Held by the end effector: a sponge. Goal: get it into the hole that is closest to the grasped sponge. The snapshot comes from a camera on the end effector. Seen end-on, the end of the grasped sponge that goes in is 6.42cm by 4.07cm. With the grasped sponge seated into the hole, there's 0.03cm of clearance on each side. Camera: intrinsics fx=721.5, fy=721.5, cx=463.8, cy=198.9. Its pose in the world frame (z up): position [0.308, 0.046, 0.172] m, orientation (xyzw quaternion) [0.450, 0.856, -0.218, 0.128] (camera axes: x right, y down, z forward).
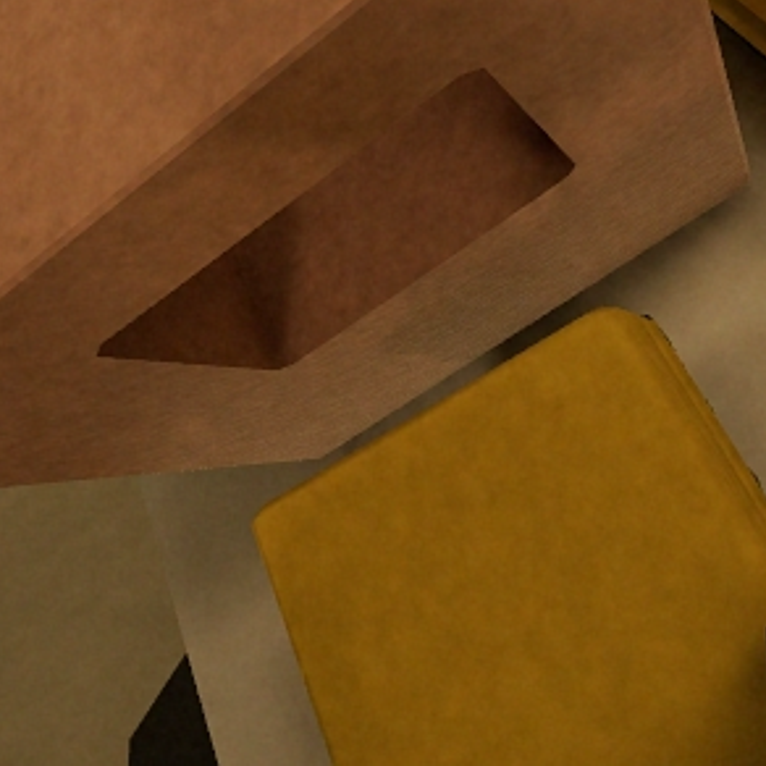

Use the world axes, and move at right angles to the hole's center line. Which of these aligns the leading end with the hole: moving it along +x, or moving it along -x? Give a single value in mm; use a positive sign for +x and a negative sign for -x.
-3.8

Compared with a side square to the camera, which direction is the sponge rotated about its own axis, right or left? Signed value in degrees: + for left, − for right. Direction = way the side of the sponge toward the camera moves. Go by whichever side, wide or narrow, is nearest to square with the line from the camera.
21

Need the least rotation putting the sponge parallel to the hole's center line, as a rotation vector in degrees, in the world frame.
[3, -1, 1]

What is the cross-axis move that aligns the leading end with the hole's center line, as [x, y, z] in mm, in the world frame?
[-3.8, 1.6, 23.4]

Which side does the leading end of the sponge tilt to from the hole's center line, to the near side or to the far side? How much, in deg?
near side, 4°

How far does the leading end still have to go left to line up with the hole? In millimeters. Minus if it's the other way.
5.3

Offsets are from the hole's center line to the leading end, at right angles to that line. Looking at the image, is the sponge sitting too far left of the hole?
No

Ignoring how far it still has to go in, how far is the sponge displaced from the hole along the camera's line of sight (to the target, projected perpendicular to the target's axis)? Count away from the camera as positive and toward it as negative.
+23.2 mm

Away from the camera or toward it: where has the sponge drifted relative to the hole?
Away from it

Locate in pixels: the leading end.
(466, 404)

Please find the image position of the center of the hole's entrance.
(358, 252)

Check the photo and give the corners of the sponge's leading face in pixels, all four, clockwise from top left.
(243, 512), (604, 294), (651, 314), (376, 476)

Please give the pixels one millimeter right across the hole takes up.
6.9

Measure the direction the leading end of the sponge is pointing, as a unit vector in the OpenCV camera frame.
[-0.44, -0.81, 0.38]

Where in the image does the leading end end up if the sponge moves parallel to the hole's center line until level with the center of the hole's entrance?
(412, 290)
